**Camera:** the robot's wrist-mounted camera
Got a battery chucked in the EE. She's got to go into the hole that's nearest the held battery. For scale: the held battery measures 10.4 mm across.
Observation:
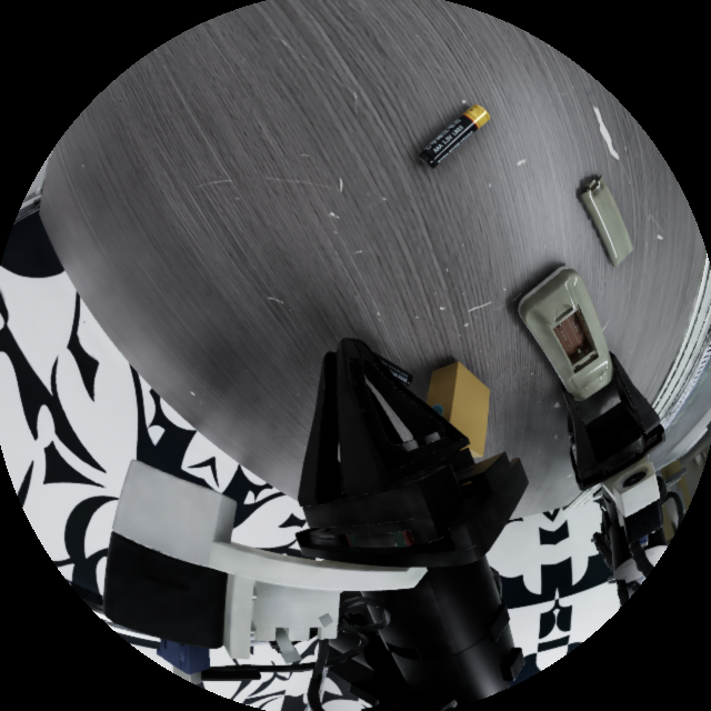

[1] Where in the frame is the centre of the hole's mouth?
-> (434, 413)
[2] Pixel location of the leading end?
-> (407, 380)
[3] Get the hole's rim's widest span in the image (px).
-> 18
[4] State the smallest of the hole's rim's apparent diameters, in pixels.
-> 12
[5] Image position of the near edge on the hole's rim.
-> (439, 417)
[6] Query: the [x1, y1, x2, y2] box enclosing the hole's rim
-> [428, 405, 442, 422]
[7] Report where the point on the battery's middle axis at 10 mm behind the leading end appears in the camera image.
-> (396, 374)
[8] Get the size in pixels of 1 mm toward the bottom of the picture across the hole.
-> 1.5
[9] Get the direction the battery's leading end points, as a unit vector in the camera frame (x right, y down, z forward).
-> [0.80, 0.45, 0.40]
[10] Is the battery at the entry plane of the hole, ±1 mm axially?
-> no
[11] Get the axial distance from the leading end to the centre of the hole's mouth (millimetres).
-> 26.7
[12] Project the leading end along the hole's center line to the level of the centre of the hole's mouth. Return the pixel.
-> (434, 399)
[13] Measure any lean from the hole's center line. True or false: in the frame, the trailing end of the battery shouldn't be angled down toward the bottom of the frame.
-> True
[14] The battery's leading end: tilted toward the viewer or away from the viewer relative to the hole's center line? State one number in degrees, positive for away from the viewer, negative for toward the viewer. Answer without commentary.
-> 5
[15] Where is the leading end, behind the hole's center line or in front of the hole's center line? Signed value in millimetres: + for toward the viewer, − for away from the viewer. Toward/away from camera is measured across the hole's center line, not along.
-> -9.6
